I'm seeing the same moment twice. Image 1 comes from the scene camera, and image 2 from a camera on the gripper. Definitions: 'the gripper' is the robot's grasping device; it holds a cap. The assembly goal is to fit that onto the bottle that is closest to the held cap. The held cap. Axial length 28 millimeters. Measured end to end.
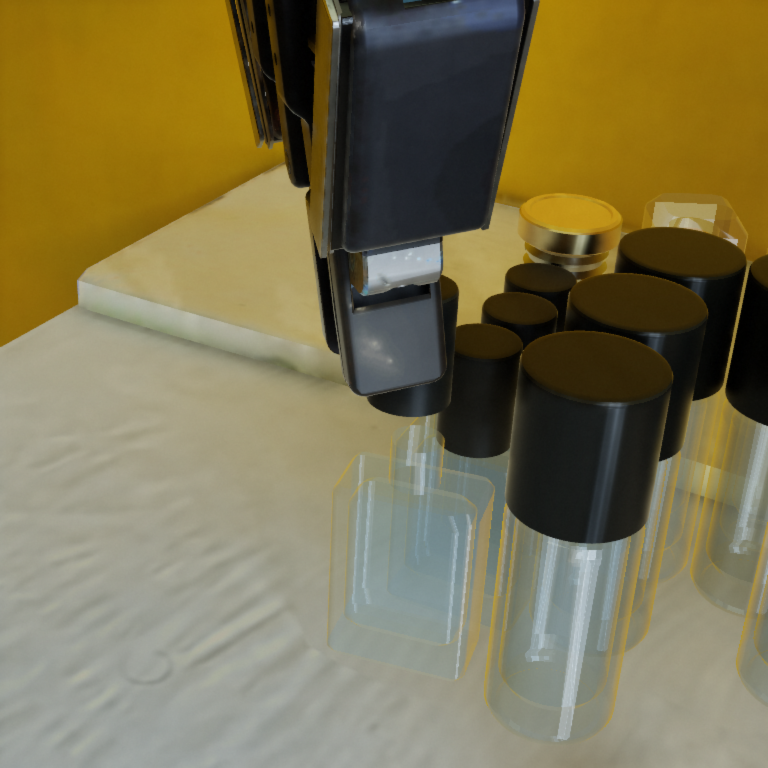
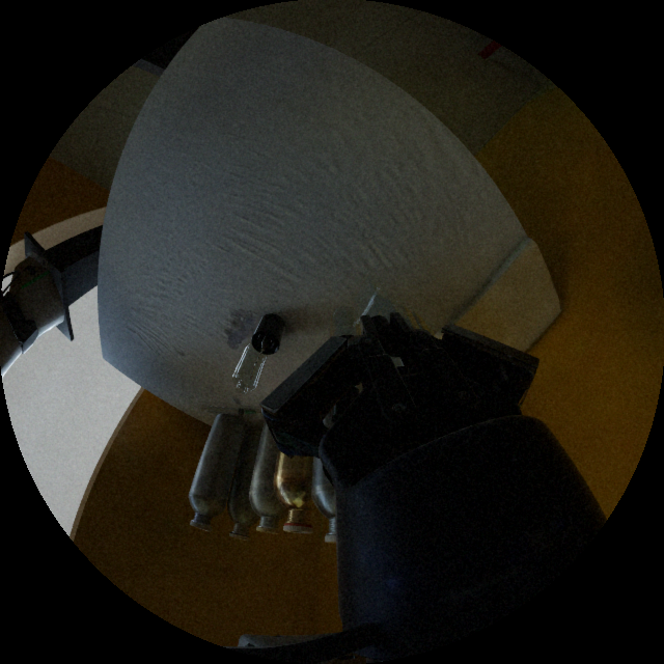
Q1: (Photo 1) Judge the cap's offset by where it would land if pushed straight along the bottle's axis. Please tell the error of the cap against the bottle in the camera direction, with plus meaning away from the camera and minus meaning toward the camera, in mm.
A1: -2 mm
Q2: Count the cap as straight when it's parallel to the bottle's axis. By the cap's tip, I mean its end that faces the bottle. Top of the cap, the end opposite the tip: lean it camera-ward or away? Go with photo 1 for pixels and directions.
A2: Camera-ward
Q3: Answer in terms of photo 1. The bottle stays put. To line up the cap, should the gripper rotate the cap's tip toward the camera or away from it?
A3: Rotate the tip 2° away from the camera.
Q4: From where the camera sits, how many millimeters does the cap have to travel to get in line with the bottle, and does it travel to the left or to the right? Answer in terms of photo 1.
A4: 3 mm, to the right
